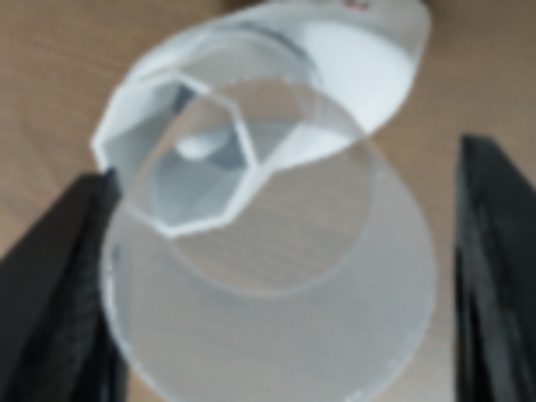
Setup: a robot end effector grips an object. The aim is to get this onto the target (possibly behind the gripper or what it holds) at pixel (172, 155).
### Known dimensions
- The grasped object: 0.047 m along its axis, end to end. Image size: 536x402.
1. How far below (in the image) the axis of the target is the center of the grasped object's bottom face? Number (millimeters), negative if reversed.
+2.3
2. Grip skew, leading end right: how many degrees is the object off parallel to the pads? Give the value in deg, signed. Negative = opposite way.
0
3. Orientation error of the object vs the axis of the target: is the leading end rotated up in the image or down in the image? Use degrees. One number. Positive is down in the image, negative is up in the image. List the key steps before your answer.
Leading end at [265, 190]
30 mm back along its center line: [266, 243]
If it were straight, that would be at [199, 268]
The difference has a component of 28.3 px up in the image
At about 8.61 px/mm, that's 28.3 / 8.61 = 3.3 mm
Its tail end leans asin(3.3 / 30) = 6° that way, so its leading end points down in the image
=> +6
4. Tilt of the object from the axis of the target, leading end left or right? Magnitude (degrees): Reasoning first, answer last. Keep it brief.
Leading end at [265, 190]
30 mm back along its center line: [266, 243]
If it were straight, that would be at [199, 268]
The difference has a component of 65.1 px right
At about 9.24 px/mm, that's 65.1 / 9.24 = 7.0 mm
Its tail end leans asin(7.0 / 30) = 13° that way, so its leading end points left
=> 13° left
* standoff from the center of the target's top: 6.1 mm
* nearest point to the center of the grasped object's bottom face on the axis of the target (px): [158, 166]
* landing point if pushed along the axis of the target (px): [275, 178]
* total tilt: 15°
